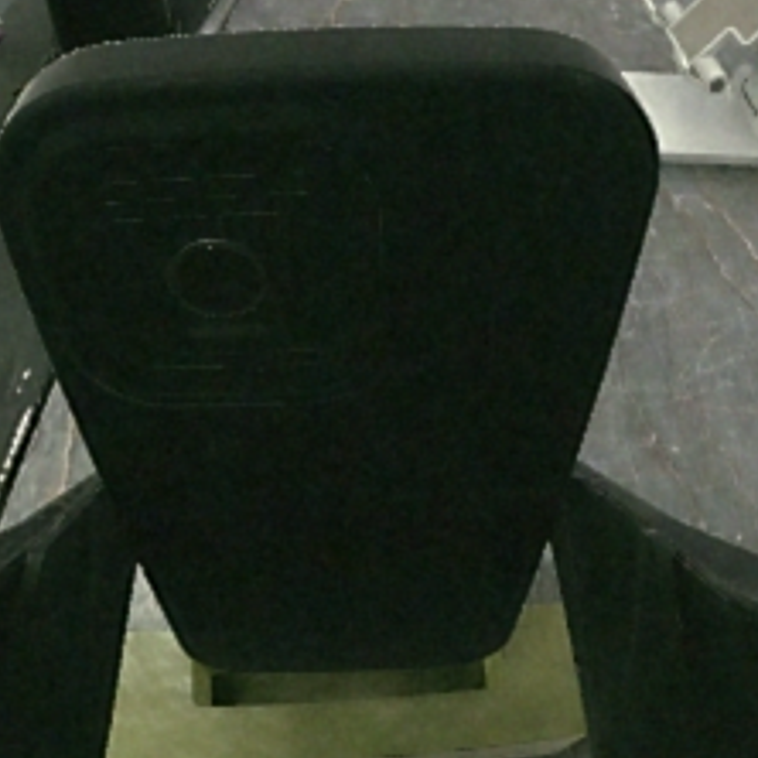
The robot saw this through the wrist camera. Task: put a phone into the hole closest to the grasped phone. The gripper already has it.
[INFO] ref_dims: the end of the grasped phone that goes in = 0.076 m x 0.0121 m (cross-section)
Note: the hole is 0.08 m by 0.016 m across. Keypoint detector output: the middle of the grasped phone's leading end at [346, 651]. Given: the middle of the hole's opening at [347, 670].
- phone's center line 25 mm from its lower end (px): [344, 608]
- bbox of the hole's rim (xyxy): [191, 627, 507, 707]
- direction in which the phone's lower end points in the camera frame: [0.03, 0.69, 0.72]
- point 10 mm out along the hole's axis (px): [347, 661]
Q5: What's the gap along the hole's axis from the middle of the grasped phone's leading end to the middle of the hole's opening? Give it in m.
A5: Hard to tell from nearly end-on: about 0.0000 to 0.0180 m. A look from the side would settle it.
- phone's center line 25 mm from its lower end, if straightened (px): [345, 622]
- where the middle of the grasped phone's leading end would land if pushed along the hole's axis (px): [347, 660]
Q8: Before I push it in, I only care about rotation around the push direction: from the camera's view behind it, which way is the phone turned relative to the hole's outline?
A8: Clockwise
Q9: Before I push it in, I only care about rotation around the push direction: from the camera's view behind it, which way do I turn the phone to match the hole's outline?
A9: Counterclockwise
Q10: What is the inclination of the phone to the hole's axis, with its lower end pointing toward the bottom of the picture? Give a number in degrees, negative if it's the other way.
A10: 7
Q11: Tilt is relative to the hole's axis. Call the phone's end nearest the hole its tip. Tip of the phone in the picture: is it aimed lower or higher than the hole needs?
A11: lower
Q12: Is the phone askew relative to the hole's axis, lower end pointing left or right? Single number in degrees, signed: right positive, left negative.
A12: 0
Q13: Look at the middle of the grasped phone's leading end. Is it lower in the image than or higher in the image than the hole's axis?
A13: higher
